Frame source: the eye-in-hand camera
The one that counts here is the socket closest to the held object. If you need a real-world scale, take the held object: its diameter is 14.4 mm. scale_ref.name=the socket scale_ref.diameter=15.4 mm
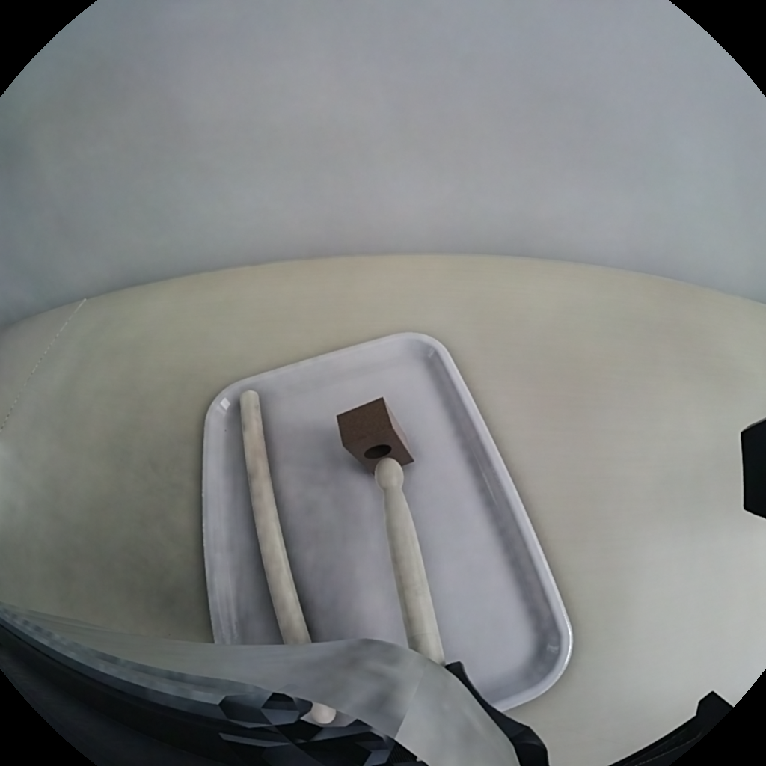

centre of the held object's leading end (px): [385, 458]
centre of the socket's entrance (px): [377, 452]
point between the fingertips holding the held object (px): [433, 684]
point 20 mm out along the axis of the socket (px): [387, 485]
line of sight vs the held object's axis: 65°
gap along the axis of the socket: 6.6 mm
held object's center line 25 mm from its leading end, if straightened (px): [398, 502]
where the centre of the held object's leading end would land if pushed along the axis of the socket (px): [382, 448]
